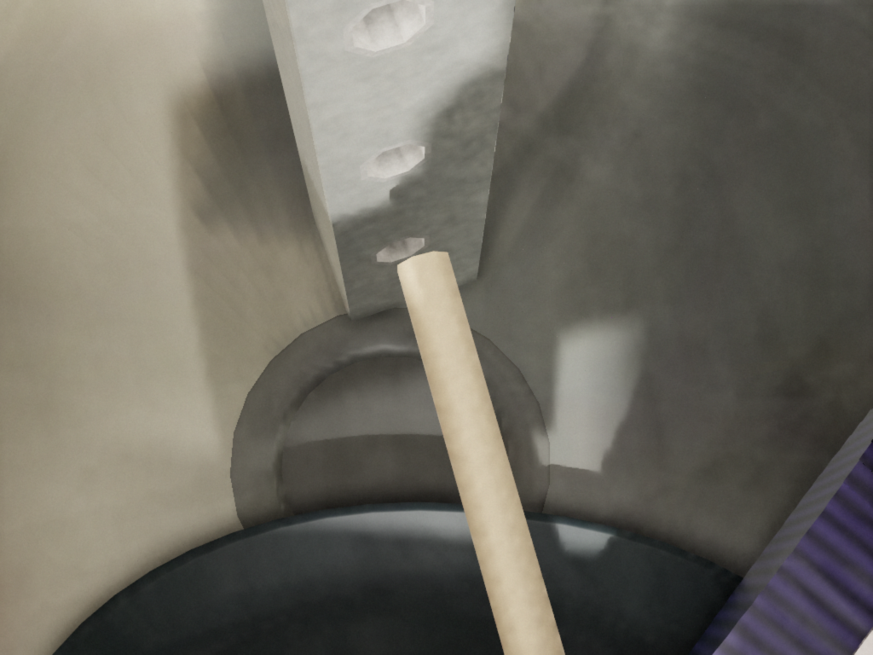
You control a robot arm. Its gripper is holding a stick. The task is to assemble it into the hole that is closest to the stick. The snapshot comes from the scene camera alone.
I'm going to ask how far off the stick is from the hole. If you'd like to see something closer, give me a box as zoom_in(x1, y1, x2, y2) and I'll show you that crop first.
zoom_in(160, 80, 590, 510)
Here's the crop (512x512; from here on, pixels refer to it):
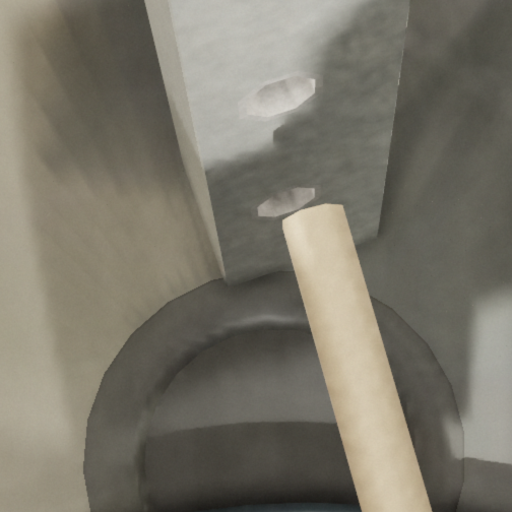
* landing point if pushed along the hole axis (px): (265, 91)
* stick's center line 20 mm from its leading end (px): (345, 331)

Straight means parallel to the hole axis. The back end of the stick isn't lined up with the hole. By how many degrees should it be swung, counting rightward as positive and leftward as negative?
+5°

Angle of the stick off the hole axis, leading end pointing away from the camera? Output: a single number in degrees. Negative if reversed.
-3

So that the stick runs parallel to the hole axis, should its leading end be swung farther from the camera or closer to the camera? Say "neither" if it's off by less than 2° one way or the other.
farther

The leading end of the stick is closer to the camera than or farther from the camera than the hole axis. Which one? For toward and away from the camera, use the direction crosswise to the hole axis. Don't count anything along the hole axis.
closer

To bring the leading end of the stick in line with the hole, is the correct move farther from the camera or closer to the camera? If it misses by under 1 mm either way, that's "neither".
farther
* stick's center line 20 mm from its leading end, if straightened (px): (354, 326)
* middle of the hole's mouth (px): (280, 97)

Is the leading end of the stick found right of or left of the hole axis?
left
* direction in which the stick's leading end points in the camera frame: [-0.27, -0.94, 0.23]
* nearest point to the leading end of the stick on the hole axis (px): (327, 219)
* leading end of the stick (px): (312, 216)
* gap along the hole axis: 23.9 mm
